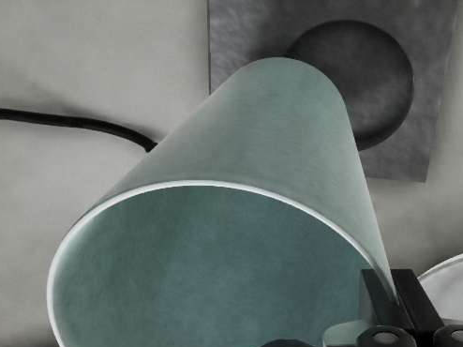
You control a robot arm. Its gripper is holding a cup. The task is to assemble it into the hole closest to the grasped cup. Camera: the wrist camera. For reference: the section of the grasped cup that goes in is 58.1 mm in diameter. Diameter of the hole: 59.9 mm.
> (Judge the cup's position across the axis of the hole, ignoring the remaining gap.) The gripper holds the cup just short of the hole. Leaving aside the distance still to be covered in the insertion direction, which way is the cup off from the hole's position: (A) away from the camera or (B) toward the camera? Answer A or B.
A

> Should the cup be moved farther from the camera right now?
No

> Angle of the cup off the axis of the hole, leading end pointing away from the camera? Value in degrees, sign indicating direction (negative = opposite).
-1

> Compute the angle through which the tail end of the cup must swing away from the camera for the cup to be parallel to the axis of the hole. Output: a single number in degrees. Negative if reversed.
-1
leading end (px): (280, 121)
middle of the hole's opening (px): (343, 90)
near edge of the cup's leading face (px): (292, 57)
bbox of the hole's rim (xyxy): [275, 19, 414, 152]
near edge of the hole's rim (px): (360, 20)
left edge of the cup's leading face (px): (216, 108)
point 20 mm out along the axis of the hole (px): (341, 107)
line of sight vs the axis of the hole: 20°
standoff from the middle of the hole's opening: 18 mm
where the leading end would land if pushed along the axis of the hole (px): (285, 105)
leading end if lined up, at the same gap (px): (342, 105)
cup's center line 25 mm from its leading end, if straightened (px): (272, 147)
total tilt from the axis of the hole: 1°
